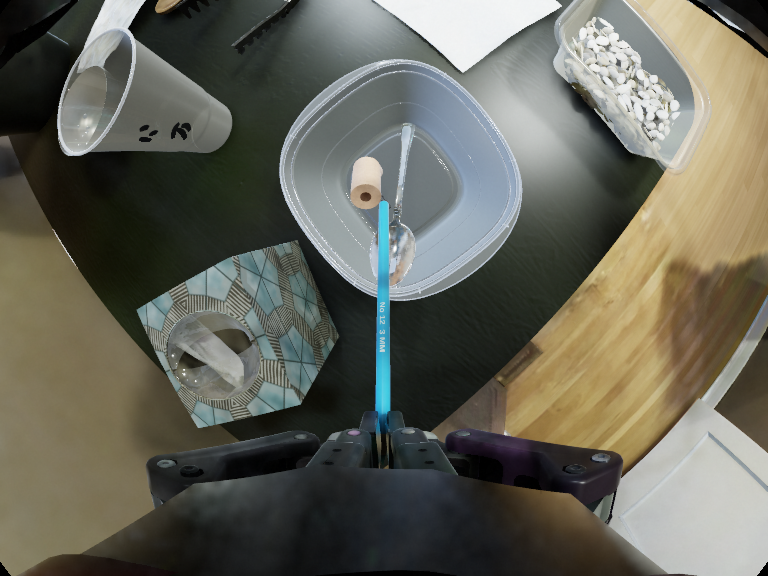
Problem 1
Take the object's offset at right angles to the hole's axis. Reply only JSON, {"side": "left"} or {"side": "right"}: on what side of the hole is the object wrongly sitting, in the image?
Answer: {"side": "right"}
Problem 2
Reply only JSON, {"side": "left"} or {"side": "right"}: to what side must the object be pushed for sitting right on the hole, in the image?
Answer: {"side": "left"}
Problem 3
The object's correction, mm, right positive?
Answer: -13.5 mm
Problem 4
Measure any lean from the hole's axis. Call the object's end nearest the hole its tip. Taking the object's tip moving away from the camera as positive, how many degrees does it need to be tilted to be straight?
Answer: 5°
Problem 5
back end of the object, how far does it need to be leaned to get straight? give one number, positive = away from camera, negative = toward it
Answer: -5°
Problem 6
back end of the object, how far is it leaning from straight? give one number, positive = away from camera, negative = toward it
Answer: +5°
